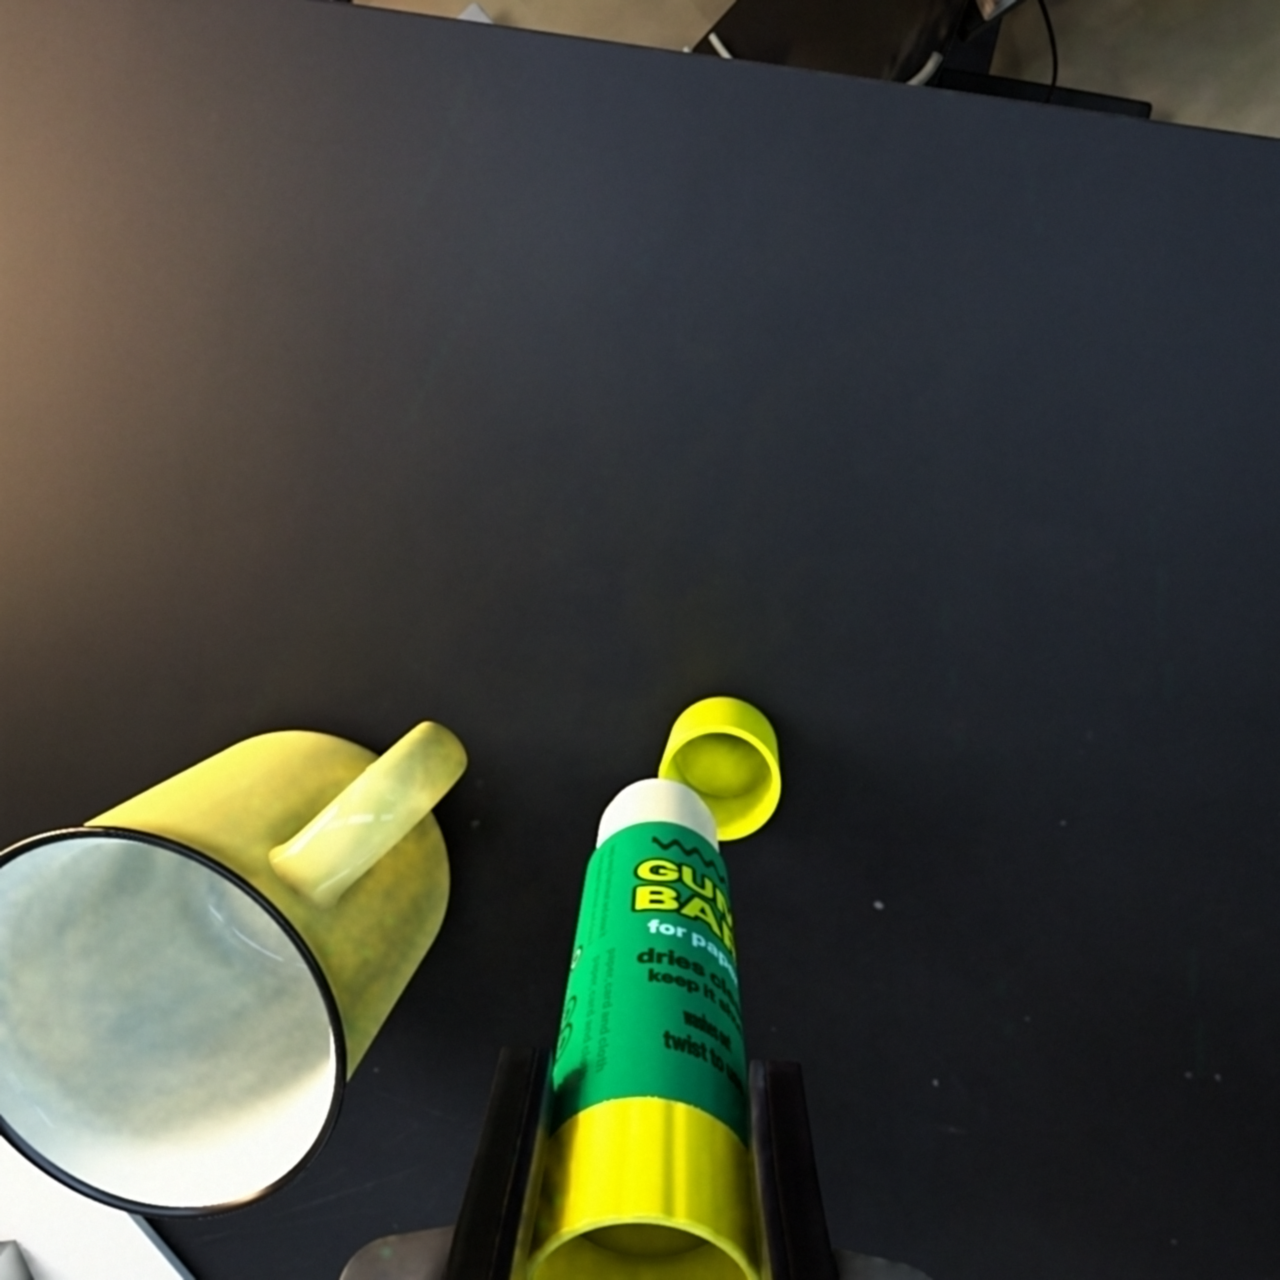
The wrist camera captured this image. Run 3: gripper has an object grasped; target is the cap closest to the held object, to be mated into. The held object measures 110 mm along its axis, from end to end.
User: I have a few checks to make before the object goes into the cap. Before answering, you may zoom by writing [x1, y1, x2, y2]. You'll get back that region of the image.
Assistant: [330, 560, 950, 1180]
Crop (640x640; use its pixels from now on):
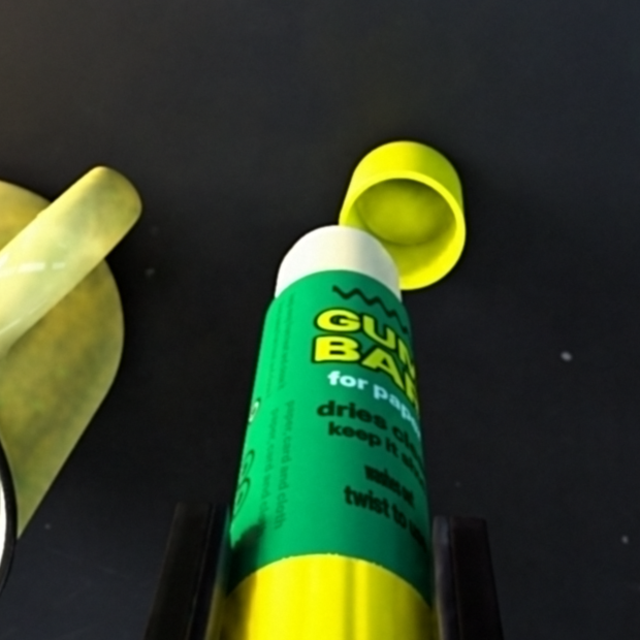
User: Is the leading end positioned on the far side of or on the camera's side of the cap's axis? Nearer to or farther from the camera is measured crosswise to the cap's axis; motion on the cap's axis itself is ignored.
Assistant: far side
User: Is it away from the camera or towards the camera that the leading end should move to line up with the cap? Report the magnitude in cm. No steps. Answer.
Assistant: towards, 0.59 cm
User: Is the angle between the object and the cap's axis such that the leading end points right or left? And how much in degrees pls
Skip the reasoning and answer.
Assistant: left, 6.3°
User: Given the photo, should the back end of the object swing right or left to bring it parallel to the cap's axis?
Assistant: left
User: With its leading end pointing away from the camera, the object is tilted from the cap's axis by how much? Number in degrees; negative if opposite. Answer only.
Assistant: -5.5
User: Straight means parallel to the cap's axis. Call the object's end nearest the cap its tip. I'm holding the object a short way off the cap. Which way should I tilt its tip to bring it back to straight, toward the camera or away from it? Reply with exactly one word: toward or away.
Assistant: away
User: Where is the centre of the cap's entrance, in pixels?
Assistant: x=401, y=231
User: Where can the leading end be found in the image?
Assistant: x=339, y=273
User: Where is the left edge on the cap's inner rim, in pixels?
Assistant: x=345, y=219
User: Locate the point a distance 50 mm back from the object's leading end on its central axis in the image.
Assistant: x=334, y=419
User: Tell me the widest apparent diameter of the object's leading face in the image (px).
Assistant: 109 px
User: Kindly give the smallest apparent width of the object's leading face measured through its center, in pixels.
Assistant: 95 px
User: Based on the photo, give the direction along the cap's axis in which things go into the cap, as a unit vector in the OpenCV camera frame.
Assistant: [0.13, -0.21, 0.97]
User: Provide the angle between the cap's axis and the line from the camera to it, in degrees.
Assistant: 21.4°
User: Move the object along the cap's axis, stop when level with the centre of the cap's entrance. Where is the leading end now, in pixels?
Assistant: x=347, y=242
